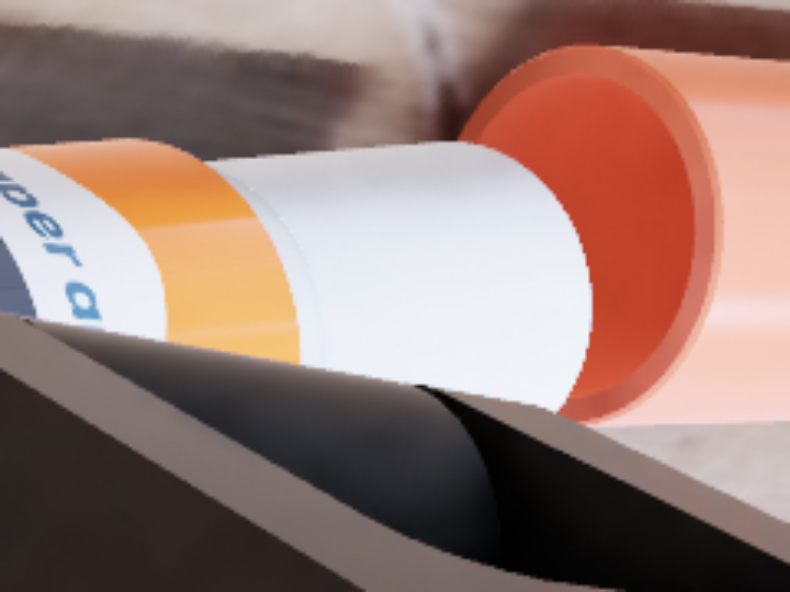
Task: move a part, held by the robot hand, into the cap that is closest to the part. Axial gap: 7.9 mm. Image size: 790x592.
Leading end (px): [453, 300]
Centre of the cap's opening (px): [567, 236]
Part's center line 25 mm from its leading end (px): [209, 336]
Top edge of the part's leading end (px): [451, 141]
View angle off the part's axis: 35°
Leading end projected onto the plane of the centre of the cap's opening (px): [540, 302]
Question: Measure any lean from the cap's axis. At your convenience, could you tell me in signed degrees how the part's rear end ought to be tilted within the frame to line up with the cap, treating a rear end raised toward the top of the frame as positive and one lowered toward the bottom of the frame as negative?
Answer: +5°
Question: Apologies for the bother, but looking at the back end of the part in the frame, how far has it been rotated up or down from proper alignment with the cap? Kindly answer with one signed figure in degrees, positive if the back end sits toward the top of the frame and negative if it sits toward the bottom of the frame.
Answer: -5°
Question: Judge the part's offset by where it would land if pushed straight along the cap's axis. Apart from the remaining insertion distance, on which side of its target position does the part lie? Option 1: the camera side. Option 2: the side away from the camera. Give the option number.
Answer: 2
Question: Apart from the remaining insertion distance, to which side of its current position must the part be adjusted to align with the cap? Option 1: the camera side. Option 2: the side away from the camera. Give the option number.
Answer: 1
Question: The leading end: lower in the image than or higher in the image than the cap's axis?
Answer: Lower
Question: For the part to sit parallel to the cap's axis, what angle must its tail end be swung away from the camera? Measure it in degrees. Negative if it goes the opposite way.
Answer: 11
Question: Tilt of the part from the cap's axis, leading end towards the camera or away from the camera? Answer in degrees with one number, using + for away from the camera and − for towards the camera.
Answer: 11
